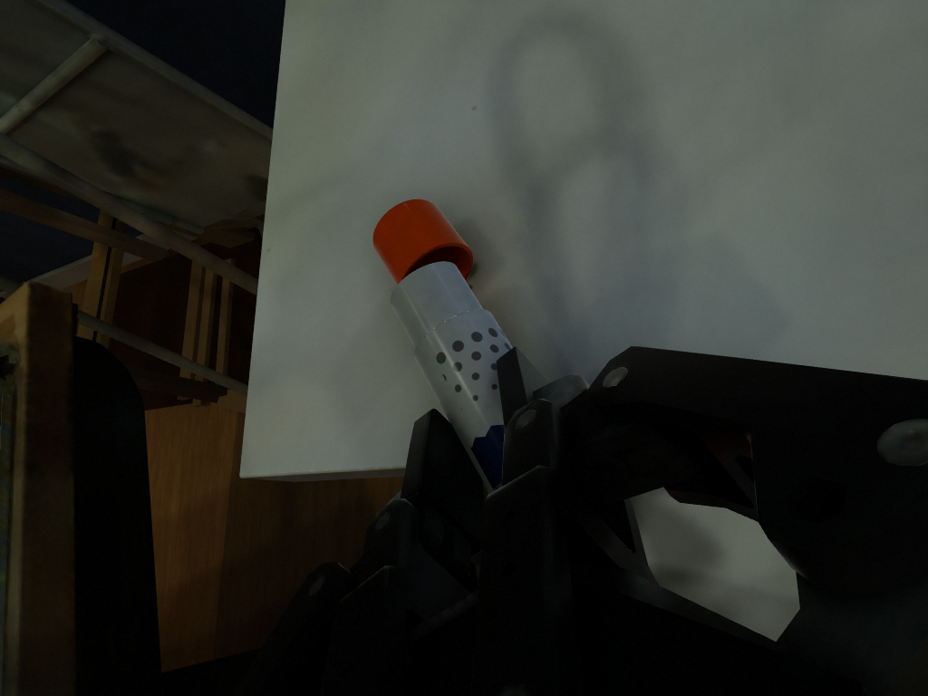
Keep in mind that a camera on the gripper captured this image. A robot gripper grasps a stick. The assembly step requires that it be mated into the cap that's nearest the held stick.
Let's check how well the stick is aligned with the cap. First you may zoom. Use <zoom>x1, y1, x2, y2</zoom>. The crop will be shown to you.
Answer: <zoom>220, 190, 510, 480</zoom>
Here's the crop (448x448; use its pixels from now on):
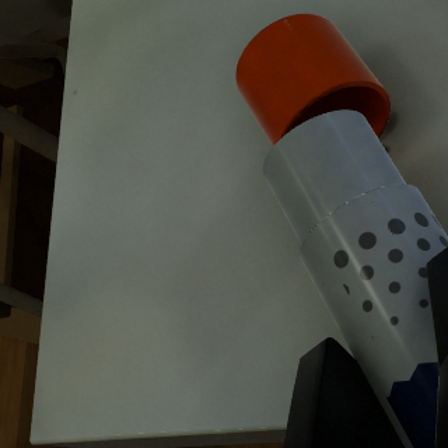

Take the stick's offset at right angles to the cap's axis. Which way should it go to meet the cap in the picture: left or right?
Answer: Right

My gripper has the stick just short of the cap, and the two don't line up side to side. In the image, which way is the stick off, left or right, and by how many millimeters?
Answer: Left, 5.7 mm

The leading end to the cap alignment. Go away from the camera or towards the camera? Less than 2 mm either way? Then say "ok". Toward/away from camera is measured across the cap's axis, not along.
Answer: Away

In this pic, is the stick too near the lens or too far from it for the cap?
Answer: Too near

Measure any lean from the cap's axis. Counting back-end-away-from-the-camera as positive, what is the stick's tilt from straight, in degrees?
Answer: 9 degrees
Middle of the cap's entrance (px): [336, 131]
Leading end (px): [315, 148]
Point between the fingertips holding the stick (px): [415, 337]
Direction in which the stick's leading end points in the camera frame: [-0.47, -0.81, 0.34]
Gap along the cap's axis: 7.7 mm
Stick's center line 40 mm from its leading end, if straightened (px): [415, 299]
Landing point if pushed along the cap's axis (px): [298, 123]
